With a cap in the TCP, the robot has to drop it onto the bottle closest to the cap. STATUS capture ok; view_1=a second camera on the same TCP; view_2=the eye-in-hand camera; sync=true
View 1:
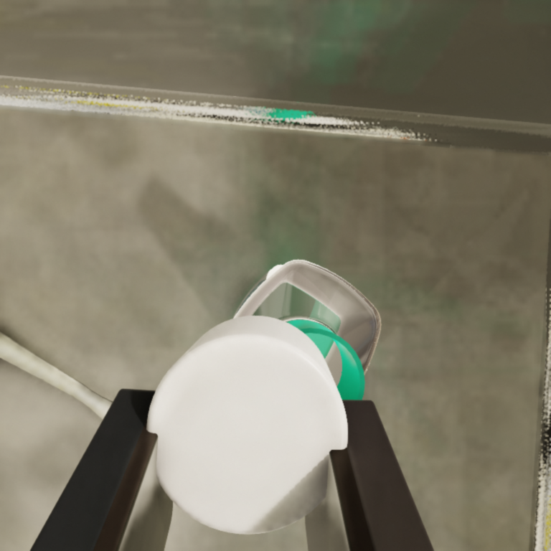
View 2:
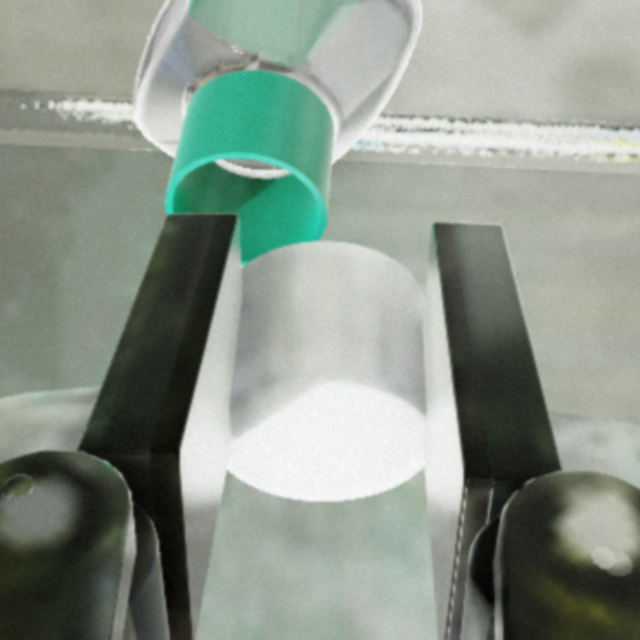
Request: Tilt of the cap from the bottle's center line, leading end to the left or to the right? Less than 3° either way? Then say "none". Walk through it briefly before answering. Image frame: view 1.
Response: Leading end at (254, 392)
10 mm back along its center line: (250, 413)
If it were straight, that would be at (256, 411)
The difference has a component of 5.7 px to the left
At about 7.71 px/mm, that's 5.7 / 7.71 = 0.7 mm
Its back end leans asin(0.7 / 10) = 4° that way, so its leading end points to the right
Final answer: Right

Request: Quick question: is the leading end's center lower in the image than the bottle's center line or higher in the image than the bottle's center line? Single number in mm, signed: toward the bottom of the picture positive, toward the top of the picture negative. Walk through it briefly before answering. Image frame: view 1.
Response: Leading end at (254, 392), bottle at (310, 383)
Gap along the axis ≈ 13.6 mm
Pushed straight on, it lands at (253, 373)
Its miss has a component of 11.1 px toward the top of the picture
Scale that way ≈ 5.53 px/mm
Offset = 11.1 / 5.53 = 2.0 mm
Final answer: -2.0

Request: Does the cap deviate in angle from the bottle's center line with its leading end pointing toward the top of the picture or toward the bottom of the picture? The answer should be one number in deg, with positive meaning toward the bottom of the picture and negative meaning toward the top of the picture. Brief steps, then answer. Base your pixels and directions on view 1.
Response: Leading end at (254, 392)
10 mm back along its center line: (250, 413)
If it were straight, that would be at (256, 411)
The difference has a component of 1.7 px toward the bottom of the picture
At about 7.69 px/mm, that's 1.7 / 7.69 = 0.2 mm
Its back end leans asin(0.2 / 10) = 1° that way, so its leading end points toward the top of the picture
Final answer: -1

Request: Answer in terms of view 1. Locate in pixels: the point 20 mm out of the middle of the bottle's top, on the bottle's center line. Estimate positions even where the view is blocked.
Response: (330, 417)

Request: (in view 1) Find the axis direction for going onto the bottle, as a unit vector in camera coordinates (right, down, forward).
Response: [-0.07, 0.00, 1.00]

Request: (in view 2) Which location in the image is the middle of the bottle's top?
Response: (245, 212)

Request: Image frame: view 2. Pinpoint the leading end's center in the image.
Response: (322, 310)

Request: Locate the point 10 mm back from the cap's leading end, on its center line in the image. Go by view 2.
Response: (323, 382)

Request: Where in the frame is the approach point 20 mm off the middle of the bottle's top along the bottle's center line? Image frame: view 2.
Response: (224, 343)

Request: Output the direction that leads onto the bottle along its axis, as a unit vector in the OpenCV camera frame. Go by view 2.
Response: [0.08, -0.73, 0.68]

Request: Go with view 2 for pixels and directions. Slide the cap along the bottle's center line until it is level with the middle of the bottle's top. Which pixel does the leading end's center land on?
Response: (329, 224)
